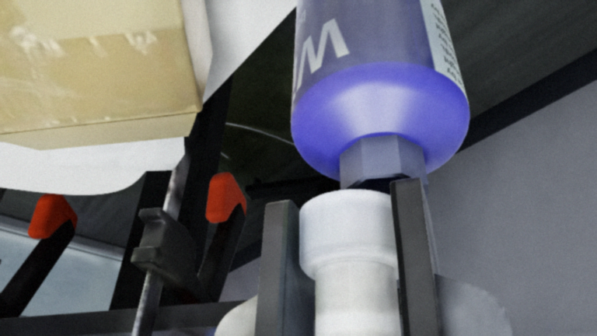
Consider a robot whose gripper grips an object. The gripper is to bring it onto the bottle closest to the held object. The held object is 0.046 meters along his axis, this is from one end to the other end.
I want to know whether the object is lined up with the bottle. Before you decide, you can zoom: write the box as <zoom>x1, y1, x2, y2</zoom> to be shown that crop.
<zoom>210, 80, 460, 330</zoom>
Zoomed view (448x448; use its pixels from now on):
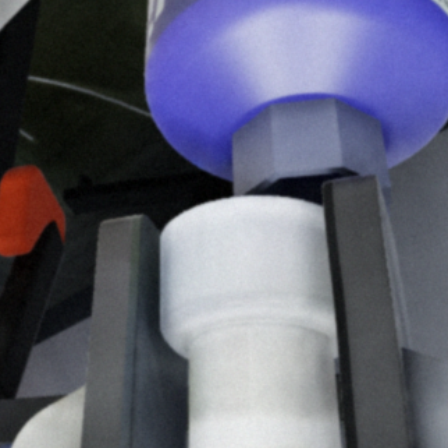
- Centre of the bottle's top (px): (312, 211)
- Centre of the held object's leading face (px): (255, 242)
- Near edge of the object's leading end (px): (249, 194)
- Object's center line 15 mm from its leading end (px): (259, 339)
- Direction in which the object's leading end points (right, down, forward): [0.03, -0.84, 0.54]
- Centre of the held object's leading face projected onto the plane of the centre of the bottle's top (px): (255, 229)
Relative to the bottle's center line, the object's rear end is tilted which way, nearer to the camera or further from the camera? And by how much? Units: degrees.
2° further
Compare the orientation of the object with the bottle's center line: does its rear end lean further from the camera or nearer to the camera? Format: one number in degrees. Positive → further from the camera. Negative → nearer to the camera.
2
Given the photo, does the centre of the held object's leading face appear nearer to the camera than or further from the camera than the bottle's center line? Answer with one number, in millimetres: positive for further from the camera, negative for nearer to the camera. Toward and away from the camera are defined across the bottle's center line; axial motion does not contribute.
4.3
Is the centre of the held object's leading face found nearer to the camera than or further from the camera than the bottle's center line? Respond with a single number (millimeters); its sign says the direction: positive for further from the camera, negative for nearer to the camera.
4.3
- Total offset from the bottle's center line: 9.6 mm
